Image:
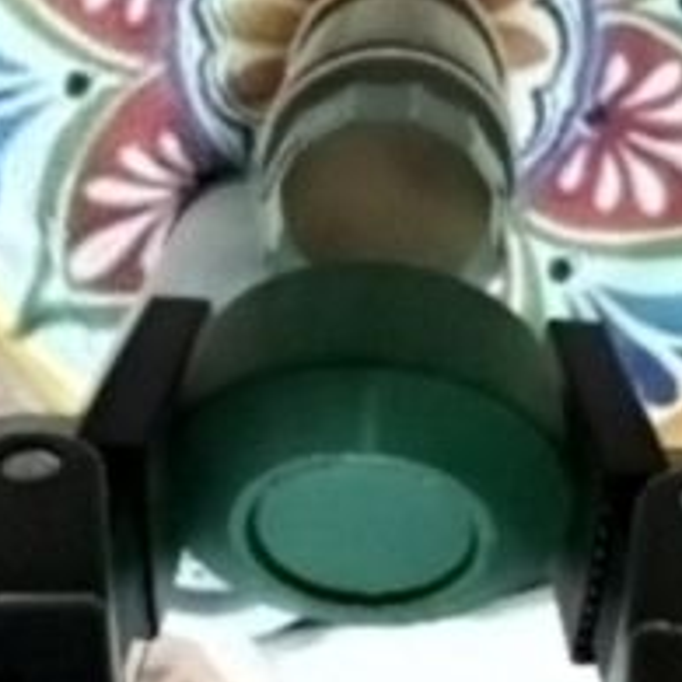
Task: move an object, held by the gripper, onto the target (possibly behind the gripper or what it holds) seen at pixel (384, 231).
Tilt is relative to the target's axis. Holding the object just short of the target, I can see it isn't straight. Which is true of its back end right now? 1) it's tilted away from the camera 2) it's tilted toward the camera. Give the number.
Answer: 1
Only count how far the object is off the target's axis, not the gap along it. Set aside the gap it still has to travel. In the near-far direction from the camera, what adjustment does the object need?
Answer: Move it nearer the camera.
